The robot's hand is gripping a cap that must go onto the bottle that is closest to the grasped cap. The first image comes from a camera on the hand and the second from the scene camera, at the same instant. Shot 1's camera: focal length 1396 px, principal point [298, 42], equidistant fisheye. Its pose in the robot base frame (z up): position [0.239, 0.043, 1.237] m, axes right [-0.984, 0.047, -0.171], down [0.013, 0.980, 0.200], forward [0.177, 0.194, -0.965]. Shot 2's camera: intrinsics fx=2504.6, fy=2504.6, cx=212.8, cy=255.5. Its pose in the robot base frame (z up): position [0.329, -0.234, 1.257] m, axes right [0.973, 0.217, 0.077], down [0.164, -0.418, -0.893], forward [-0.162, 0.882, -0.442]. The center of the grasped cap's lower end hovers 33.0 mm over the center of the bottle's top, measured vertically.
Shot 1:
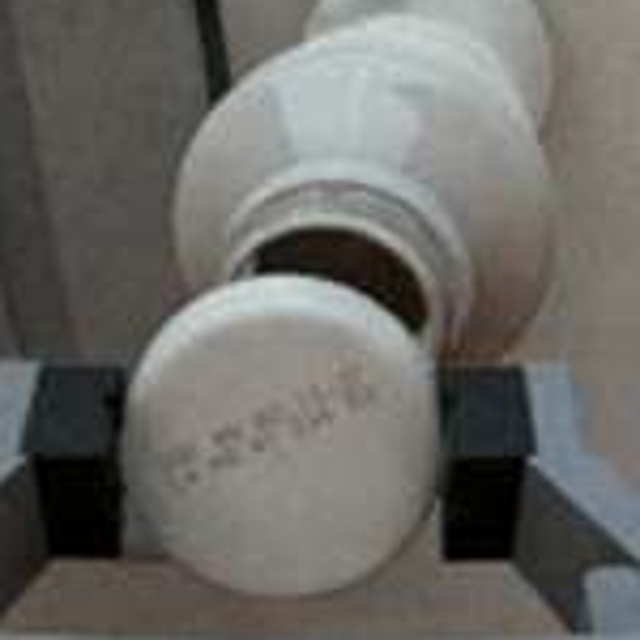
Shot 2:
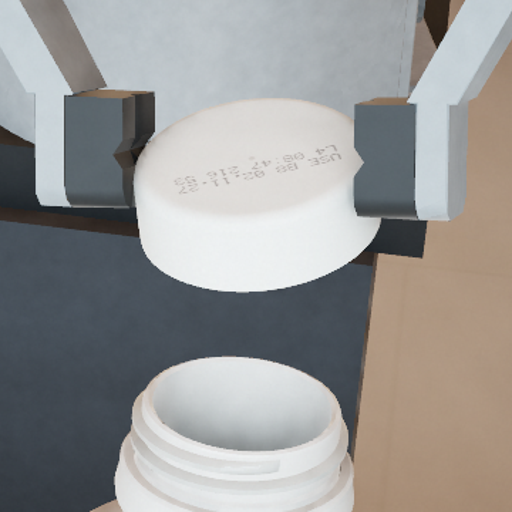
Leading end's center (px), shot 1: [284, 426]
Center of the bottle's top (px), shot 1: [327, 325]
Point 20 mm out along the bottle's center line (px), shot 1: [304, 383]
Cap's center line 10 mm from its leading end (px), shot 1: [282, 452]
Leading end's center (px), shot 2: [260, 224]
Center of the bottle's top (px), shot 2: [242, 402]
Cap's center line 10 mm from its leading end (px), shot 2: [254, 171]
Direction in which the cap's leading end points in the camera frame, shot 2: [0.11, 0.83, 0.55]
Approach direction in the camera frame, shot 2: [-0.08, 0.89, 0.44]
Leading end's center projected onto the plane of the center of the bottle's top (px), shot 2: [243, 403]
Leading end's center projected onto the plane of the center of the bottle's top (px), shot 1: [325, 324]

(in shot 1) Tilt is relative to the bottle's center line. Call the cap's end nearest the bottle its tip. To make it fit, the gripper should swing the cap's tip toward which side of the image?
Right

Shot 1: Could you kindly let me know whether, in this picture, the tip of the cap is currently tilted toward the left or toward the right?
The tip is tilted toward the left.

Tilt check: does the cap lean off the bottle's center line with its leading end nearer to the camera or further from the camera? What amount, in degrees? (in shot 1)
Further, 12°

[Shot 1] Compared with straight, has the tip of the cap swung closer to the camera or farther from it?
farther
